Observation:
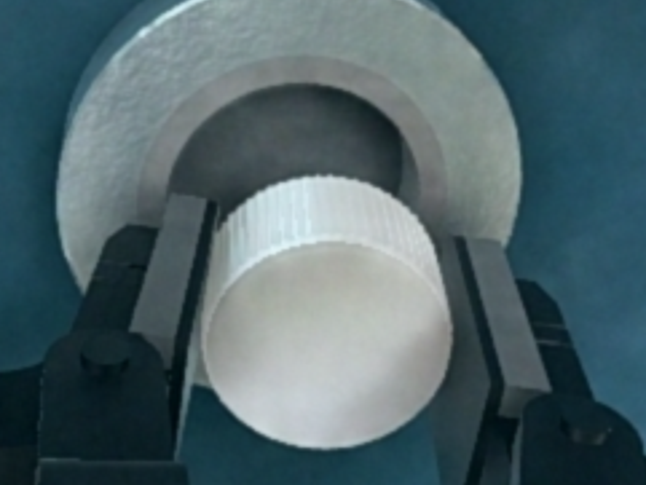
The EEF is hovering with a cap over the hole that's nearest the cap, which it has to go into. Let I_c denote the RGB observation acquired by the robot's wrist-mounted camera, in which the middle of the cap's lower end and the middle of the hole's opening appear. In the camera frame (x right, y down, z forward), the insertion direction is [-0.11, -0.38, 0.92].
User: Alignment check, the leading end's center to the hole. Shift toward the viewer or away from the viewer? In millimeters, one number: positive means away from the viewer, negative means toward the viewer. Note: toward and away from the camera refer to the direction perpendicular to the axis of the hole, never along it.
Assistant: -9.7
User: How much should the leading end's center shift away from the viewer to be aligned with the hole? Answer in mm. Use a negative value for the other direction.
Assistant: -9.7
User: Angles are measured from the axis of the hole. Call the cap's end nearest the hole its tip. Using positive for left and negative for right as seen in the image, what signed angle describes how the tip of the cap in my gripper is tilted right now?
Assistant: -6°
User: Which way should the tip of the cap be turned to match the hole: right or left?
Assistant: Left
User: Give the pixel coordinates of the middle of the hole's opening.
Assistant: (293, 203)
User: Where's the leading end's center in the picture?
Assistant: (320, 280)
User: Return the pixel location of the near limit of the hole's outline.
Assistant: (258, 89)
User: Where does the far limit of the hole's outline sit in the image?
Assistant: (326, 308)
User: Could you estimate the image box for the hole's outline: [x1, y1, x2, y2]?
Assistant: [165, 83, 419, 314]
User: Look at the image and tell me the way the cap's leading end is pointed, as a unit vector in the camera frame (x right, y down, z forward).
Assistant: [0.00, -0.38, 0.93]
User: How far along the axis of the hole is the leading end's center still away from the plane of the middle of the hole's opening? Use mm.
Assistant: 6.0 mm
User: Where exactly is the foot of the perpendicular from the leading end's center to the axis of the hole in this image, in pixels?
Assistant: (299, 222)
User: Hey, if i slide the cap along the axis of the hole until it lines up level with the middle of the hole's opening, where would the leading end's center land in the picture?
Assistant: (313, 260)
